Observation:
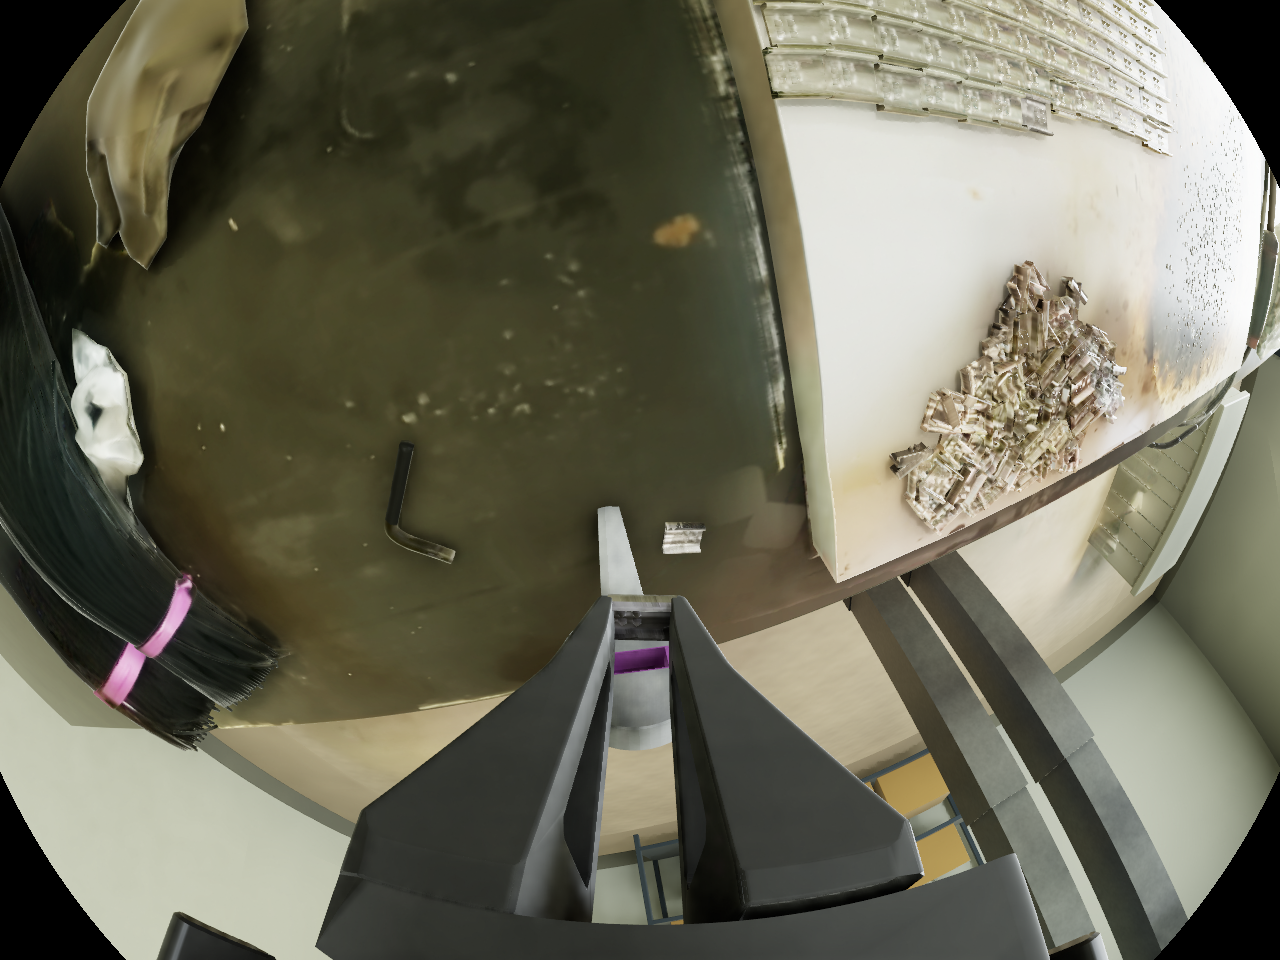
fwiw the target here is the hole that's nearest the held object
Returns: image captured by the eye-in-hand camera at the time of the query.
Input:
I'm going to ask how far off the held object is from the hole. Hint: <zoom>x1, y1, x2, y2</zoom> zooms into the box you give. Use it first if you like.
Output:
<zoom>570, 550, 720, 700</zoom>
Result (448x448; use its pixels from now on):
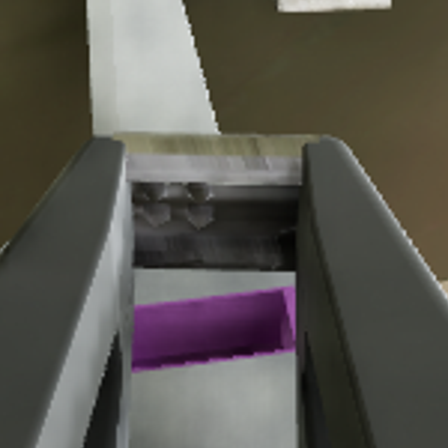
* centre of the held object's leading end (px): (216, 254)
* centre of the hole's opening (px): (188, 332)
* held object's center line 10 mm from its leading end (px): (215, 180)
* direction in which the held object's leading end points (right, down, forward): [0.01, 0.79, 0.61]
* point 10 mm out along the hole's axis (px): (184, 261)
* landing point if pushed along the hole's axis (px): (218, 339)

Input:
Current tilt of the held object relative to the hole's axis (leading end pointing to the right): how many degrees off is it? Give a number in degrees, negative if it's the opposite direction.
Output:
-1

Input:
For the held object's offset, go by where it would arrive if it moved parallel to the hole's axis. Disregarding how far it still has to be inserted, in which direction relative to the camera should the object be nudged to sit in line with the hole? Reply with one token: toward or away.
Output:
away

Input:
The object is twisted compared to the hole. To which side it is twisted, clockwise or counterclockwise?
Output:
Clockwise

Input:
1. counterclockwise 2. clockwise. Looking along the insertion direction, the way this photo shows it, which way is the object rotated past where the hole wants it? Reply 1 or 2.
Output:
2

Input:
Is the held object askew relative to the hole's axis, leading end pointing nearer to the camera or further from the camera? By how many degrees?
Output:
further, 5 degrees
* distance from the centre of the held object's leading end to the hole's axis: 3 mm
